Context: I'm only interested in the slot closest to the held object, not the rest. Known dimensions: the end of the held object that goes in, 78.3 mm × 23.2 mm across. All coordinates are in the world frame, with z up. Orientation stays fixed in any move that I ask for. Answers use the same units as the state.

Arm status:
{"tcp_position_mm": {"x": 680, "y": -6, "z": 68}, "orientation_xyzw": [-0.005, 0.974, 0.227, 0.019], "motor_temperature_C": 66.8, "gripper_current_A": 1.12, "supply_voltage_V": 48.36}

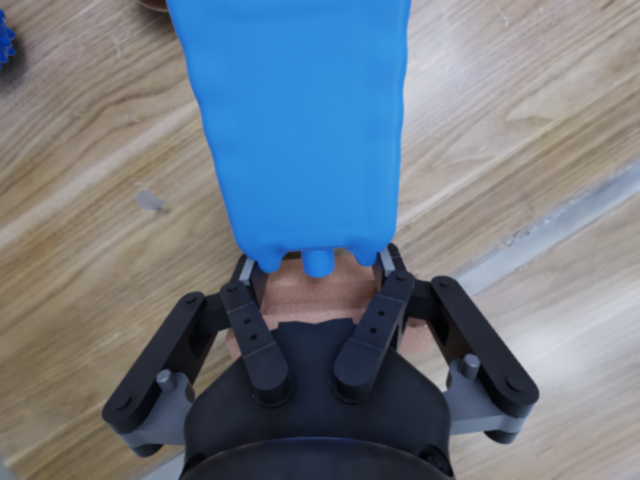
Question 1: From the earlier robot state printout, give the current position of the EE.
{"x": 680, "y": -6, "z": 68}
